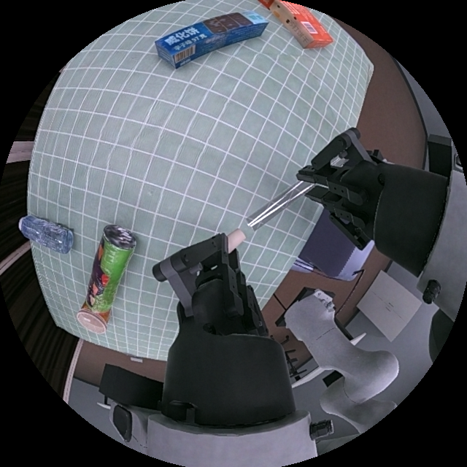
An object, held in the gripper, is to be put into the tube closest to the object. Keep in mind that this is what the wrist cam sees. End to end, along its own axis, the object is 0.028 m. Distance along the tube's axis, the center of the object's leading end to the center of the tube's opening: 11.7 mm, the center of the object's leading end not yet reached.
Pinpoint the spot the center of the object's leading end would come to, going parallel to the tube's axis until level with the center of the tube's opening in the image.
[250, 227]
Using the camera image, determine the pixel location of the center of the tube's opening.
[249, 225]
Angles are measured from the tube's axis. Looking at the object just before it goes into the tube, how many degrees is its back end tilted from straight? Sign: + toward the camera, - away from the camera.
+6.8°
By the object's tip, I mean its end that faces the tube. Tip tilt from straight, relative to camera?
6.8° away from the camera.
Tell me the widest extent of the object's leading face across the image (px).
13 px
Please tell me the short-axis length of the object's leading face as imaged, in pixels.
2 px
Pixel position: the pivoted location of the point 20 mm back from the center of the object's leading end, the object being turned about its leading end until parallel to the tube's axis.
[228, 242]
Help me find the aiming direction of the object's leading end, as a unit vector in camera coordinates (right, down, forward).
[0.78, -0.62, 0.10]
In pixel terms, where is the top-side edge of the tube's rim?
[244, 220]
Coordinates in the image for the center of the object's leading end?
[242, 232]
